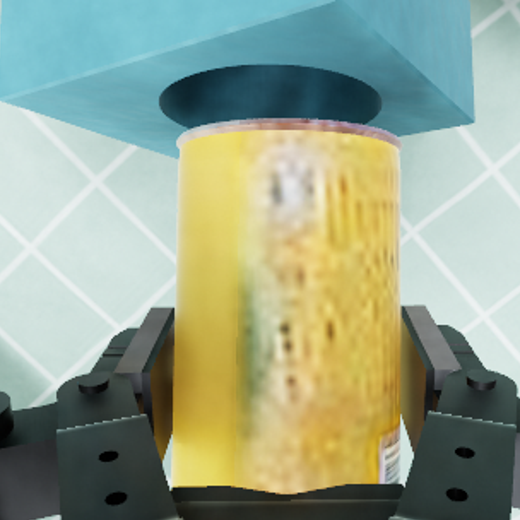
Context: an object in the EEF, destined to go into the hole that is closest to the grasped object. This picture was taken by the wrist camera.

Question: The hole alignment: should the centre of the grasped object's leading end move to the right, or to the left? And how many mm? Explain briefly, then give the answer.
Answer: Leading end at (290, 143), hole at (271, 109)
Gap along the axis ≈ 10.2 mm
Pushed straight in, it lands at (289, 99)
Its miss has a component of 18.4 px to the right
Scale that way ≈ 4.32 px/mm
Offset = 18.4 / 4.32 = 4.3 mm
=> Left, 4.3 mm
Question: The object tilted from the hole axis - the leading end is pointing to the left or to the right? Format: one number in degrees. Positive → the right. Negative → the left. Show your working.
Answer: Leading end at (290, 143)
50 mm back along its center line: (287, 366)
If it were straight, that would be at (291, 368)
The difference has a component of 3.7 px to the left
At about 4.56 px/mm, that's 3.7 / 4.56 = 0.8 mm
Its tail end leans asin(0.8 / 50) = 1° that way, so its leading end points to the right
=> +1
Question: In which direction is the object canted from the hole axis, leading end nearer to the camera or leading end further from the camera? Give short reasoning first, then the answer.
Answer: If it were straight, the object would be seen about 73° from end-on
It's seen about 79° from end-on
Its tail end leans 79 - 73 = 6° further from the camera, so its leading end points nearer to the camera
=> Nearer
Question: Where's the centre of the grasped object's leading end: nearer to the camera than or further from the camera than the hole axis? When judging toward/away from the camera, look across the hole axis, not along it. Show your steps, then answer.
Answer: Leading end at (290, 143), hole at (271, 109)
Gap along the axis ≈ 10.2 mm
Pushed straight in, it lands at (289, 99)
Its miss has a component of 9.3 px nearer to the camera
Scale that way ≈ 1.5 px/mm
Offset = 9.3 / 1.5 = 6.2 mm
=> Nearer
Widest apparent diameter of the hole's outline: 224 px
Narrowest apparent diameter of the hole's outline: 77 px
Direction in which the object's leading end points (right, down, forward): [0.01, -1.00, 0.03]
